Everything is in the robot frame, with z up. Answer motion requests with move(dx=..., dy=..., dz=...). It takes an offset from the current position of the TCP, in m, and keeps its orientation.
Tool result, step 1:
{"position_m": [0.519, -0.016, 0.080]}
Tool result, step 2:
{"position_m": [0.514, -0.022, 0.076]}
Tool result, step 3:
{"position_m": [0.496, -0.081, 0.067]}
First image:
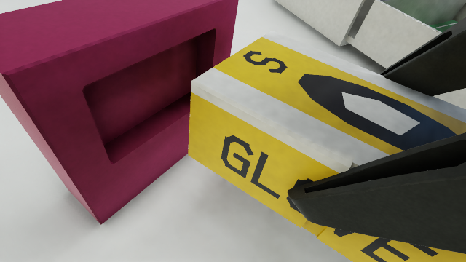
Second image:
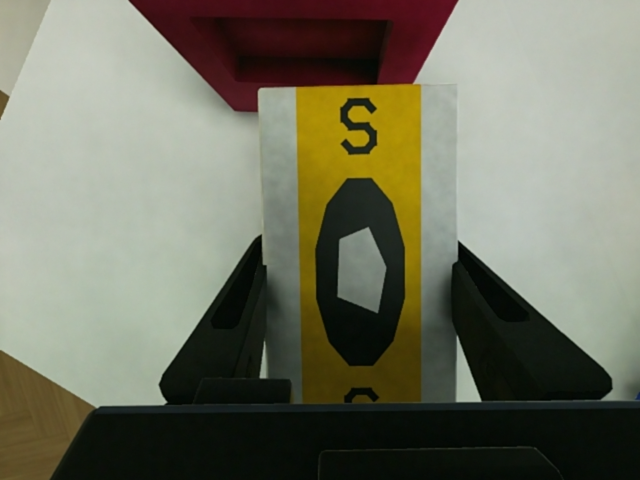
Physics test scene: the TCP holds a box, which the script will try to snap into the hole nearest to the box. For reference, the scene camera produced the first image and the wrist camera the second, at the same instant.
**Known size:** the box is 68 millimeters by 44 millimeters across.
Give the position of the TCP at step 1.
[0.519, -0.016, 0.080]
